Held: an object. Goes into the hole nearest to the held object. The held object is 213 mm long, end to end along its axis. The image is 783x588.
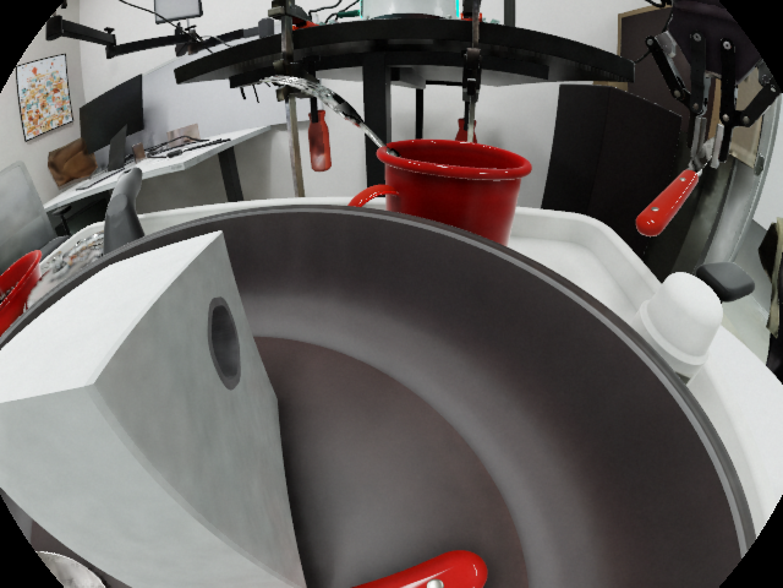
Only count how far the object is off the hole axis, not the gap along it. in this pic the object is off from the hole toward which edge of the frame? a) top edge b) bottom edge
a
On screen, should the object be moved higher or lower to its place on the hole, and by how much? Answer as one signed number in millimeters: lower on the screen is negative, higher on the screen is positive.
-3 mm
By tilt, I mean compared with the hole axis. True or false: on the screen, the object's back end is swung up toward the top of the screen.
True
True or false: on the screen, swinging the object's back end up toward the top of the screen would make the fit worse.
True
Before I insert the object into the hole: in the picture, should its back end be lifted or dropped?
Dropped
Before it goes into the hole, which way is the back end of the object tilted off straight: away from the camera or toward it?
The back end is tilted 13° toward the camera.
